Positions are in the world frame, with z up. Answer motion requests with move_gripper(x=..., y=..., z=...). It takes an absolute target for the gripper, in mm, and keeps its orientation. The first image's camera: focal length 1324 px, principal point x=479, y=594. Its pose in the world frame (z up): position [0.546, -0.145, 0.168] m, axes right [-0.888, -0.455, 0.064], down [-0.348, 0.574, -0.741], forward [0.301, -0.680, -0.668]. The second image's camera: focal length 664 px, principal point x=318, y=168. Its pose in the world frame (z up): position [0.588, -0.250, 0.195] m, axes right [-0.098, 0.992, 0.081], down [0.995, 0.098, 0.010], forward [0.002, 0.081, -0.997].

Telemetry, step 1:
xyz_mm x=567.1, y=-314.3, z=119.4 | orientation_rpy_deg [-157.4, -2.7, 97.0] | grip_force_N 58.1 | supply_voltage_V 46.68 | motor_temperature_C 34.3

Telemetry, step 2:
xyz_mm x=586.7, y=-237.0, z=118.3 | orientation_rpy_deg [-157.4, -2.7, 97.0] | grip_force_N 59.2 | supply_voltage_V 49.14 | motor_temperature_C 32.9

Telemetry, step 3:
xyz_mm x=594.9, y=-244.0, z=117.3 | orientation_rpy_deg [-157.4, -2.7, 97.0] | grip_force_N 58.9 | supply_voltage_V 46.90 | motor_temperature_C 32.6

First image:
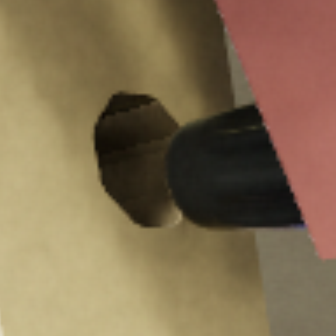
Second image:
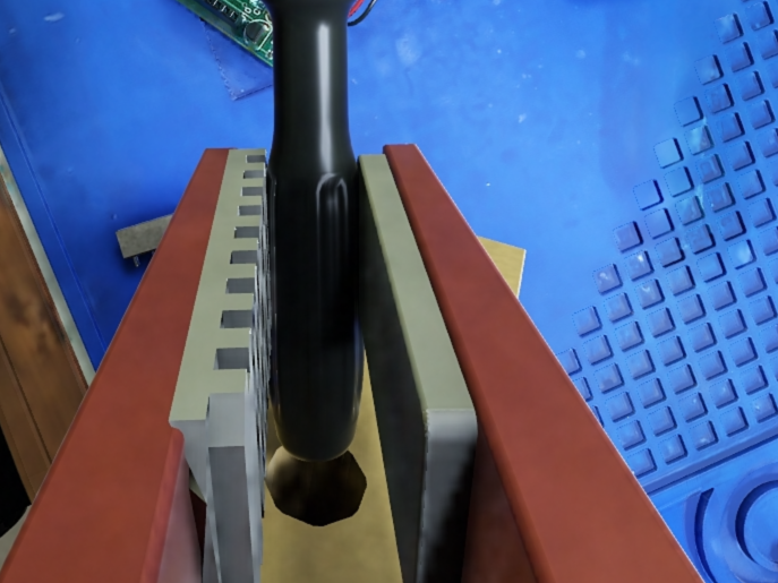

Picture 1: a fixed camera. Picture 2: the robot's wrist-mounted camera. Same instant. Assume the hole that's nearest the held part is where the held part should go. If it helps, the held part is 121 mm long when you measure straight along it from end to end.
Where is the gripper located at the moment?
x=594.9, y=-244.0, z=117.3
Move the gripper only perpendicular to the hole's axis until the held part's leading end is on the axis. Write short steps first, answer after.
Now at x=594.9, y=-244.0, z=117.3
Move by x=1.0, y=0.3, z=2.2
x: 594.9 + 1.0 = 595.9
y: -244.0 + 0.3 = -243.7
z: 117.3 + 2.2 = 119.5
Answer: move_gripper(x=595.9, y=-243.7, z=119.5)
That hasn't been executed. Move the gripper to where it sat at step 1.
move_gripper(x=567.1, y=-314.3, z=119.4)
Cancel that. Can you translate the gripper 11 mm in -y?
move_gripper(x=594.9, y=-255.0, z=117.3)
